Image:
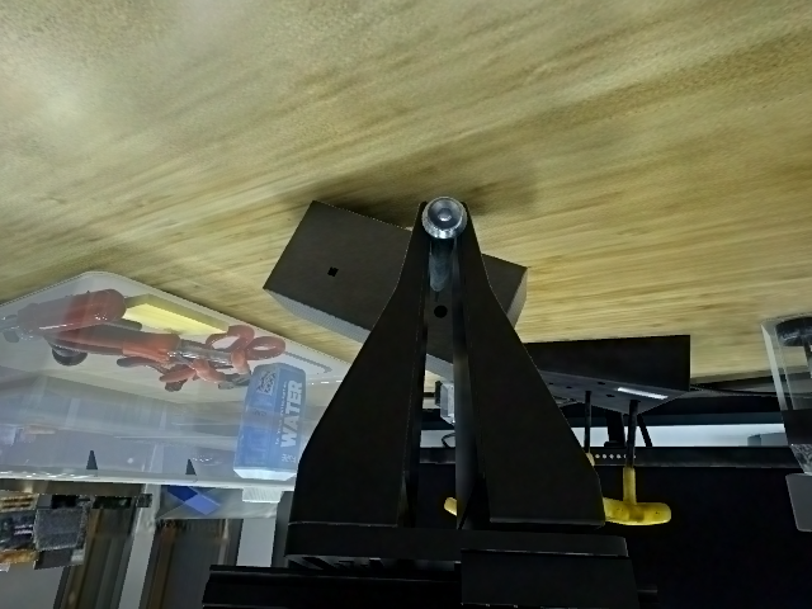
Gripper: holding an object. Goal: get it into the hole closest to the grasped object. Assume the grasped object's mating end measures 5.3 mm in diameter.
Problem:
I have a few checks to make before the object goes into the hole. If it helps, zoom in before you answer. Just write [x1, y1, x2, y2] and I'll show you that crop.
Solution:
[400, 210, 530, 340]
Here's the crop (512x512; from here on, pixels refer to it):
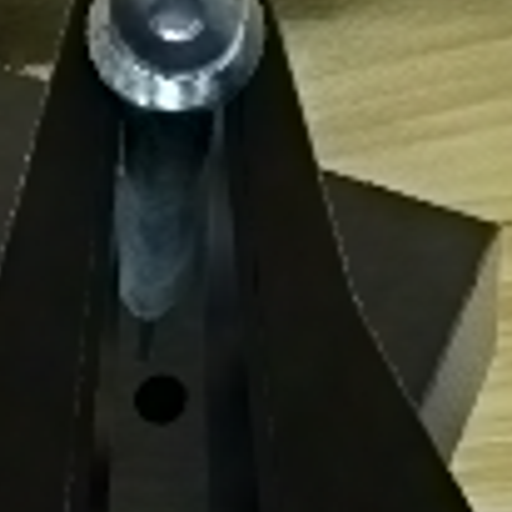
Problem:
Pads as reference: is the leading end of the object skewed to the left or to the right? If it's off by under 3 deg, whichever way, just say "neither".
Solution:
neither
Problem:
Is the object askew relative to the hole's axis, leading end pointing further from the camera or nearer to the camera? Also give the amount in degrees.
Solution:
further, 11 deg
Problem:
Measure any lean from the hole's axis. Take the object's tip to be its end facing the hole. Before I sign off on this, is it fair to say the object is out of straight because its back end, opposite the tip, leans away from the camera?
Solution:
No
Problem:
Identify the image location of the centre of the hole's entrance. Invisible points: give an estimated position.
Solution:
(160, 399)
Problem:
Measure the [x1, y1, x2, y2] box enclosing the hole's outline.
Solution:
[134, 374, 186, 424]
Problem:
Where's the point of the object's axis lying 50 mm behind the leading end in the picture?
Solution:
(157, 216)
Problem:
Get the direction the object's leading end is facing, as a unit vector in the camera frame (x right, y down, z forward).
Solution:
[0.03, 0.23, 0.97]
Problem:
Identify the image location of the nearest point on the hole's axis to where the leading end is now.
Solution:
(145, 361)
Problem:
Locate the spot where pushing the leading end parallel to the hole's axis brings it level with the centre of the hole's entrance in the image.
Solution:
(156, 401)
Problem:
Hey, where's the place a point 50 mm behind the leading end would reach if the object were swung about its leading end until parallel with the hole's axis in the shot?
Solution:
(51, 139)
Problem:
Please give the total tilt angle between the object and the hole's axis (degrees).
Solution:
13 deg
